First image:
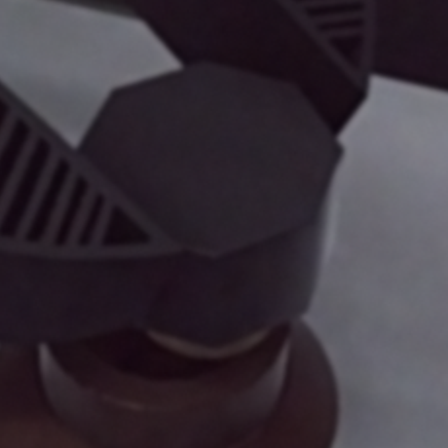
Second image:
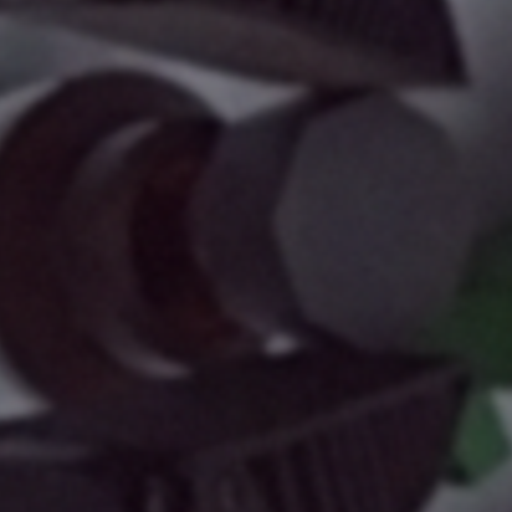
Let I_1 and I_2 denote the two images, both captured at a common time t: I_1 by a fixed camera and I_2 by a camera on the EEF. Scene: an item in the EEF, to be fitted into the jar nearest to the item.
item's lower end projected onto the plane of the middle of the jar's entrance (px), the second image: [235, 221]
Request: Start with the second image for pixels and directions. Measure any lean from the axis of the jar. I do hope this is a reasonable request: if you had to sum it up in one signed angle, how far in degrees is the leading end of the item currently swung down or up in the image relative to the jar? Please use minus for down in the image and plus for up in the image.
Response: +4°
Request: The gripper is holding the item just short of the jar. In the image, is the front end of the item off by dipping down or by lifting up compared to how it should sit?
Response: up
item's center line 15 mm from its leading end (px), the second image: [311, 220]
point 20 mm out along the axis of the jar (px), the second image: [293, 234]
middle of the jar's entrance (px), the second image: [207, 243]
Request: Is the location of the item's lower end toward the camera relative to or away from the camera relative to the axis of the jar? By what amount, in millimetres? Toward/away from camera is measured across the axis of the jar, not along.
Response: 5.1 mm away
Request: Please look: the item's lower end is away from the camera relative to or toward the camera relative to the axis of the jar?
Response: away
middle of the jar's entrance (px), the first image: [166, 305]
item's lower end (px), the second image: [246, 219]
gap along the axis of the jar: 2.6 mm
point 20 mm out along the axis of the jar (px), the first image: [171, 202]
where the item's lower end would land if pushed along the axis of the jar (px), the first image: [207, 313]
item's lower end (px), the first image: [209, 300]
